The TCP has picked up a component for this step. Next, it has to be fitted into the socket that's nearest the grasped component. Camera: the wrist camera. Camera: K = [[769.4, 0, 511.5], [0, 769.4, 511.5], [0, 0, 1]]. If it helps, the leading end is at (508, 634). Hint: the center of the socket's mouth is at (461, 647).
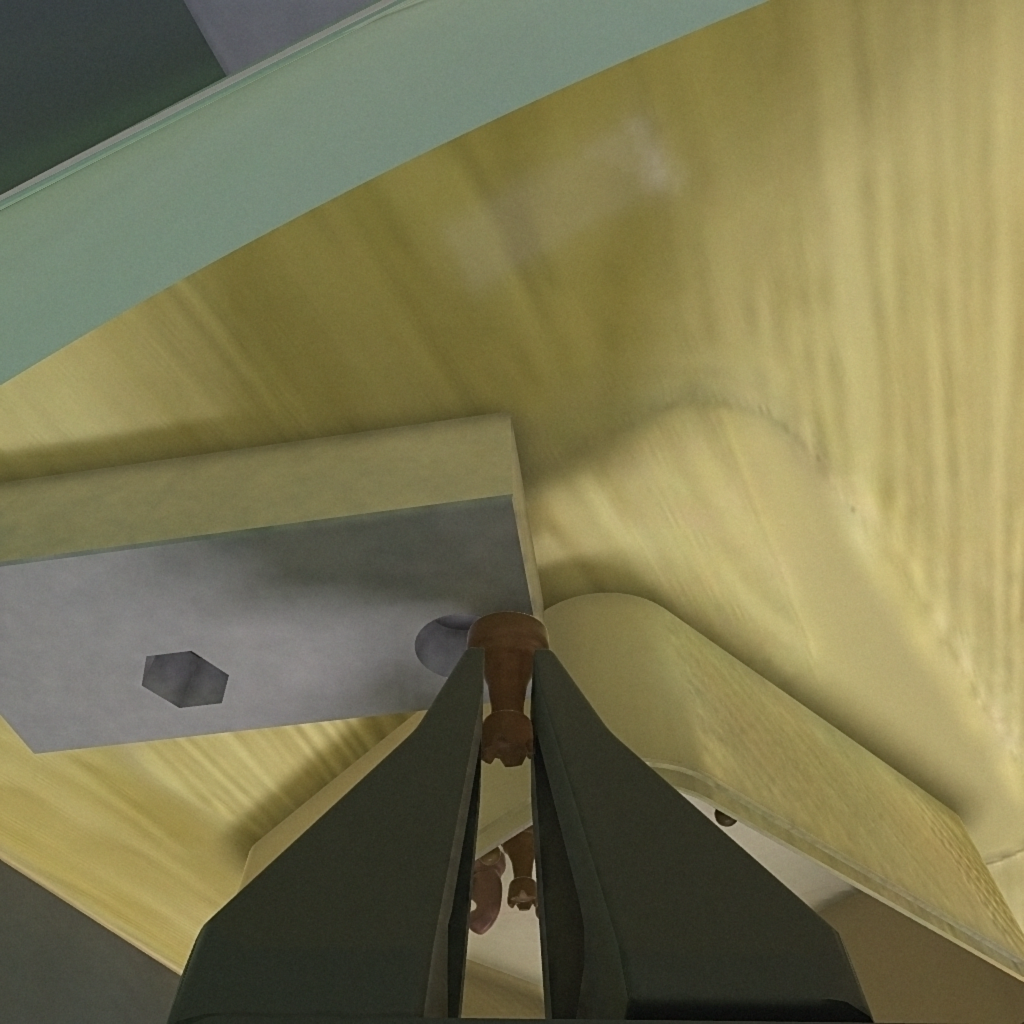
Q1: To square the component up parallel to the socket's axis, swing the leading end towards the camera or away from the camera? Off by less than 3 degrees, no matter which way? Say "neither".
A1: away

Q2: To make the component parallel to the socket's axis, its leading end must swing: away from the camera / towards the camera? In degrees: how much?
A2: 9 degrees away

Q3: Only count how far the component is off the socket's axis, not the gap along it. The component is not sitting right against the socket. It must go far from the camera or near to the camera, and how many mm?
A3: Far from the camera, by 12.3 mm.

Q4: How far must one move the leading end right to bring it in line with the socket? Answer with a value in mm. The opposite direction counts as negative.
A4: -9.2
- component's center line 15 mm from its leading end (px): (507, 704)
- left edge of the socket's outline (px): (414, 647)
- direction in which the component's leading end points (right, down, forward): [0.00, -0.72, 0.69]
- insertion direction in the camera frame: [-0.02, -0.60, 0.80]
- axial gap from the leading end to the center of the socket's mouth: 8.0 mm
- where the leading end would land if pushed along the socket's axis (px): (507, 605)
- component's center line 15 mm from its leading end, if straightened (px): (509, 696)
